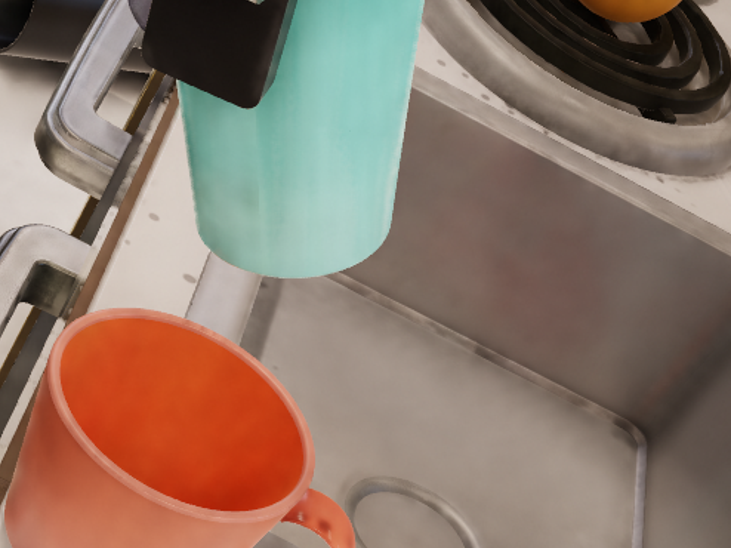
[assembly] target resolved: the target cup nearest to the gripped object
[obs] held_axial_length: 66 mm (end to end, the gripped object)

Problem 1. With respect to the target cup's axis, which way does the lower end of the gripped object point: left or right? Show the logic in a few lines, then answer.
Lower end at [293, 222]
30 mm back along its center line: [293, 86]
If it were straight, that would be at [366, 100]
The difference has a component of 69.8 px left
At about 5.53 px/mm, that's 69.8 / 5.53 = 12.6 mm
Its back end leans asin(12.6 / 30) = 25° that way, so its lower end points right
=> Right
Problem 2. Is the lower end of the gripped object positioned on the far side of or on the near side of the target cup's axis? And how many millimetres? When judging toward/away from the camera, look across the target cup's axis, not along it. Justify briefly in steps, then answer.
Lower end at [293, 222], target cup at [185, 408]
Gap along the axis ≈ 46.4 mm
Pushed straight in, it lands at [191, 392]
Its miss has a component of 16.8 px to the far side
Scale that way ≈ 2.96 px/mm
Offset = 16.8 / 2.96 = 5.7 mm
=> 5.7 mm to the far side
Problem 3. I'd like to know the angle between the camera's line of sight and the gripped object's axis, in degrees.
55
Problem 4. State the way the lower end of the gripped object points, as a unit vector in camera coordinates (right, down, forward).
[0.02, 0.77, 0.64]
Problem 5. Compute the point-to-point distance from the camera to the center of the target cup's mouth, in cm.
43.8 cm
